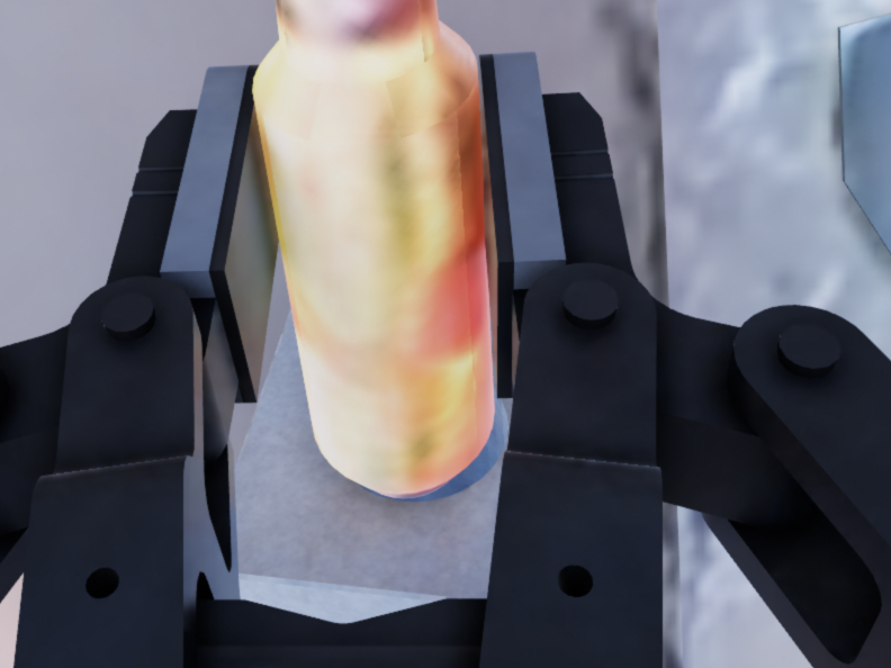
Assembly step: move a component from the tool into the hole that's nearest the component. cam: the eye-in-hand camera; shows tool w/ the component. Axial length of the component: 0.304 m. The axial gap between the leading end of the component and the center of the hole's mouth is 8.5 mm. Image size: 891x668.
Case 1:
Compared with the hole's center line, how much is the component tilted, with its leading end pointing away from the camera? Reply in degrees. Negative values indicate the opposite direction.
2.9
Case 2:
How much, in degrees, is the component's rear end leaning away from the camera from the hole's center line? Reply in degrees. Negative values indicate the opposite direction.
-2.9
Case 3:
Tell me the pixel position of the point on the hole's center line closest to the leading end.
[414, 393]
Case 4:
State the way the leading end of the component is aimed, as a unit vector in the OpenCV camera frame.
[0.10, 0.73, 0.68]
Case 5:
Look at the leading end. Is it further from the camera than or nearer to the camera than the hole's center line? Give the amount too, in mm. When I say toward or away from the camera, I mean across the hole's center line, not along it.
nearer, 11.6 mm
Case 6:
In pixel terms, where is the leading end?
[406, 449]
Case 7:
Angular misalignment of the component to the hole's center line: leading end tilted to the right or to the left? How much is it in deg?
left, 1.4°
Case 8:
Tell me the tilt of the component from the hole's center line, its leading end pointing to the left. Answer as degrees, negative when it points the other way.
1.4
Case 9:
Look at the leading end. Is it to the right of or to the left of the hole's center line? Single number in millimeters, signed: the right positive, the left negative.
-2.5
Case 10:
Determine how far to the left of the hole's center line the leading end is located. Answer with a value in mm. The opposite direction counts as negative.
2.5
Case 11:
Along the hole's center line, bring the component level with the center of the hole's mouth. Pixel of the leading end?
[411, 482]
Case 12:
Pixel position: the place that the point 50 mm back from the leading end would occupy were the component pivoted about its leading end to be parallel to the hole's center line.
[371, 203]
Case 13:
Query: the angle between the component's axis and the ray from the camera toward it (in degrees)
36.8°
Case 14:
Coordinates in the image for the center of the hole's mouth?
[418, 426]
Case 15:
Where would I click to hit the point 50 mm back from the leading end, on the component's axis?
[382, 214]
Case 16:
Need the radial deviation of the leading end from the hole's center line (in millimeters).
11.9 mm
